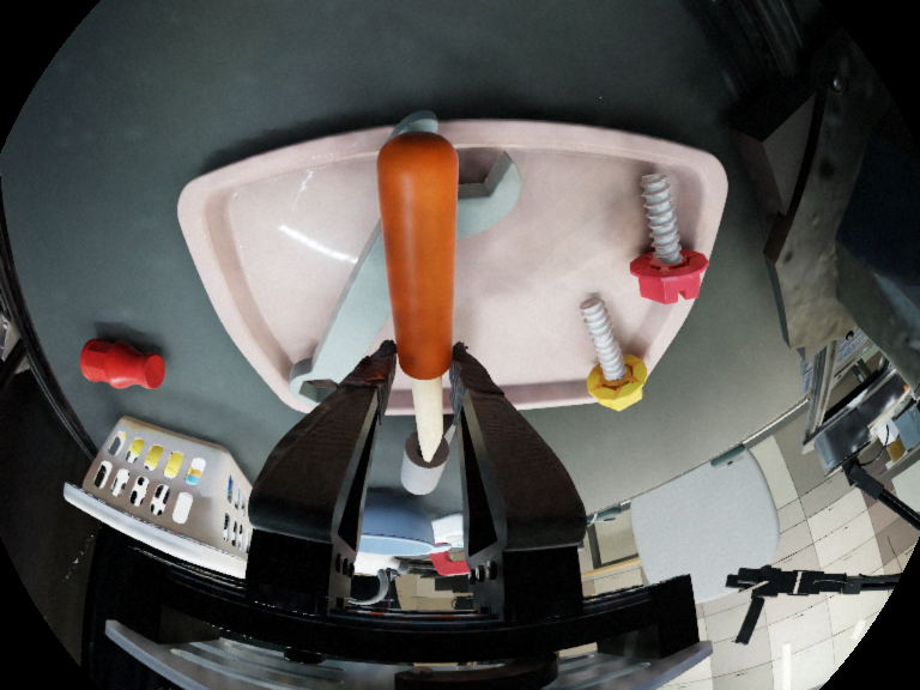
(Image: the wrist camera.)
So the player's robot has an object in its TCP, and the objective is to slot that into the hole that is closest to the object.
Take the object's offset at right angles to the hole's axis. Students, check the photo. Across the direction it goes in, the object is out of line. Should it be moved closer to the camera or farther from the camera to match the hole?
Farther
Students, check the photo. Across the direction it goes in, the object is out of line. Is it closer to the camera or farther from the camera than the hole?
Closer
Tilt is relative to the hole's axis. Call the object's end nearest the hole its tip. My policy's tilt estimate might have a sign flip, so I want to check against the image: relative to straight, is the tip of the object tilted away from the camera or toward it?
The tip is tilted away from the camera.
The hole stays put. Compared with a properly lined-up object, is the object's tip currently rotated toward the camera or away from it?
The tip is rotated 3° away from the camera.
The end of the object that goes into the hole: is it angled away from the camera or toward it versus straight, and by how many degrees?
Away from the camera, 3°
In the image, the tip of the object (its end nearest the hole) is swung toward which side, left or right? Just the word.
right
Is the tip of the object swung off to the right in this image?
Yes.
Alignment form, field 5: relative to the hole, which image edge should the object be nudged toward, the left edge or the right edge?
Left edge
